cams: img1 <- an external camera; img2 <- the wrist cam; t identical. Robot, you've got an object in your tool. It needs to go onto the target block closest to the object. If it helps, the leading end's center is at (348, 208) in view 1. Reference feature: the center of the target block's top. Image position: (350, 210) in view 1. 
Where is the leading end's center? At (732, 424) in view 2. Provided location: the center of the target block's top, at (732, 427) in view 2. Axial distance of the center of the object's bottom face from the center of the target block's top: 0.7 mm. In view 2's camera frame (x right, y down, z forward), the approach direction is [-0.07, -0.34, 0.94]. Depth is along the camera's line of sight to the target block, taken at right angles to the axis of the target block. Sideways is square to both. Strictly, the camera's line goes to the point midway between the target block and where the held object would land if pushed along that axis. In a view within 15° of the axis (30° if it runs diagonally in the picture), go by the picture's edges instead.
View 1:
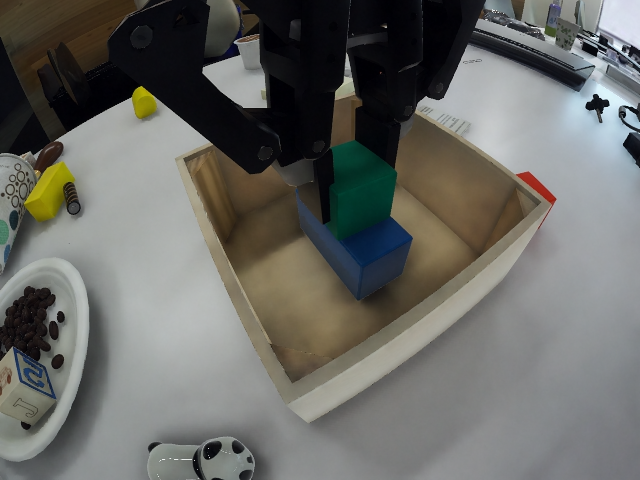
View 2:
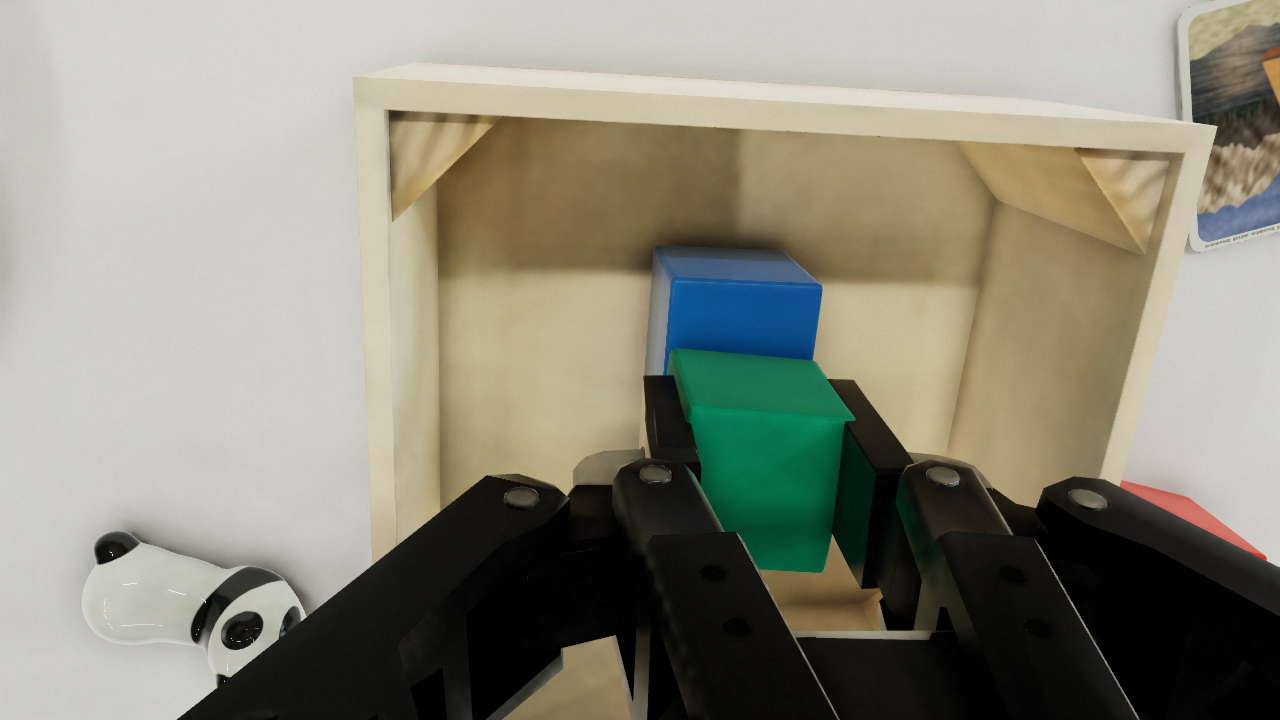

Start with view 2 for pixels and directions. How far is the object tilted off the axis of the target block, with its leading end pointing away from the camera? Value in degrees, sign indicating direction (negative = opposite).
-1
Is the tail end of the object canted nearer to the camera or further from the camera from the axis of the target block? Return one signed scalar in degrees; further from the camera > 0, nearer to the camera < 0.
1
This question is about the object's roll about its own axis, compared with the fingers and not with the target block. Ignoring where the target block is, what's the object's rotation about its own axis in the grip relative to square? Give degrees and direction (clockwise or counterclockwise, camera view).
5° clockwise
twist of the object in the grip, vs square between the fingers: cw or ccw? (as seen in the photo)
cw
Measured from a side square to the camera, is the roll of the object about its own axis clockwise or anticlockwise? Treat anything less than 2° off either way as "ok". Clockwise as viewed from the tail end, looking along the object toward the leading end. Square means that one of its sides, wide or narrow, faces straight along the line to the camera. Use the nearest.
Clockwise
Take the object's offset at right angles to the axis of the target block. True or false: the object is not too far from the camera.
True
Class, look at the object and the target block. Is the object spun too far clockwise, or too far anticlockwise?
clockwise
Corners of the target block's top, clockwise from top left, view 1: (293, 188), (340, 168), (414, 237), (362, 268)
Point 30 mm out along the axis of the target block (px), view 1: (350, 160)
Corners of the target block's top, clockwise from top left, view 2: (670, 277), (825, 284), (787, 559), (648, 557)
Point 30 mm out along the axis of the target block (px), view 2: (763, 501)
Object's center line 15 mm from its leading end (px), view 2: (746, 459)
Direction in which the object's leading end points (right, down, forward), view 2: [-0.08, -0.35, 0.93]
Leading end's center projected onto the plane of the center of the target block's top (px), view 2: (731, 423)
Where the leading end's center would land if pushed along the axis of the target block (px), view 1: (348, 209)
